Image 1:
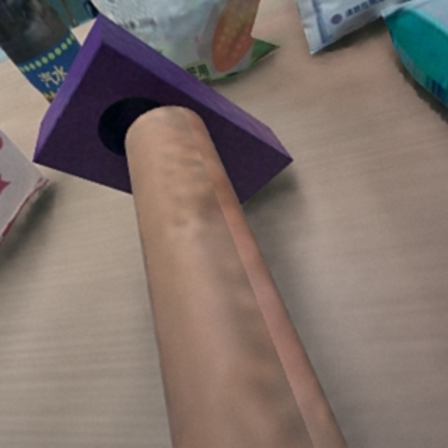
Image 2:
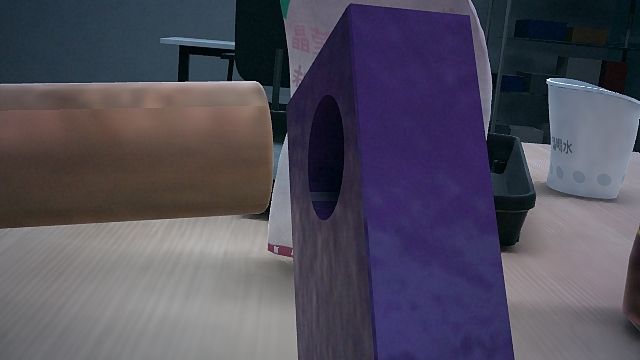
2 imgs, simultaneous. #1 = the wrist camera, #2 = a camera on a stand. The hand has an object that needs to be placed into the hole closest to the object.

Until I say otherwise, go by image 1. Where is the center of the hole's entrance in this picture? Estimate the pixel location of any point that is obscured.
(136, 129)
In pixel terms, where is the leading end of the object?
(165, 138)
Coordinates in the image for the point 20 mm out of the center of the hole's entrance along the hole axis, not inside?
(141, 162)
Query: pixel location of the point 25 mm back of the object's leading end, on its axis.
(182, 194)
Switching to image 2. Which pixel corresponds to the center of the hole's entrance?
(324, 157)
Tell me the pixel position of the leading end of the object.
(261, 147)
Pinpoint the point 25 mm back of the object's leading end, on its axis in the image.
(142, 151)
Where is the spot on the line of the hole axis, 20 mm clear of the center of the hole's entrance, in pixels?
(241, 154)
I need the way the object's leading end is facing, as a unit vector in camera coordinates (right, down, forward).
[0.97, -0.05, 0.25]
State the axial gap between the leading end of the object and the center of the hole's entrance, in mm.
17.8
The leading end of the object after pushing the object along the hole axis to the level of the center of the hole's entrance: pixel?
(340, 150)
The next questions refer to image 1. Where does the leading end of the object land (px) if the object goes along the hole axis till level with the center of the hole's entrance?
(157, 110)
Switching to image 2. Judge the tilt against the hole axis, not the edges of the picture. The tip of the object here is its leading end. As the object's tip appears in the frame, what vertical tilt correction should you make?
Tip tilted down
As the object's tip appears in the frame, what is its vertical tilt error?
Tip tilted up
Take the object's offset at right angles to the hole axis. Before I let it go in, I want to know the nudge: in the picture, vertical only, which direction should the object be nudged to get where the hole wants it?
Down
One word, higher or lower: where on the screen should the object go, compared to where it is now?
lower
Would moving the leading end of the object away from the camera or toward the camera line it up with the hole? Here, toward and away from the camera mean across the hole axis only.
Away
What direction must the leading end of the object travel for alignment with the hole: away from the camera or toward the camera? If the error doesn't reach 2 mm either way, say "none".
Away
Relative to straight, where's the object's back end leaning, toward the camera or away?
It's leaning away from the camera.
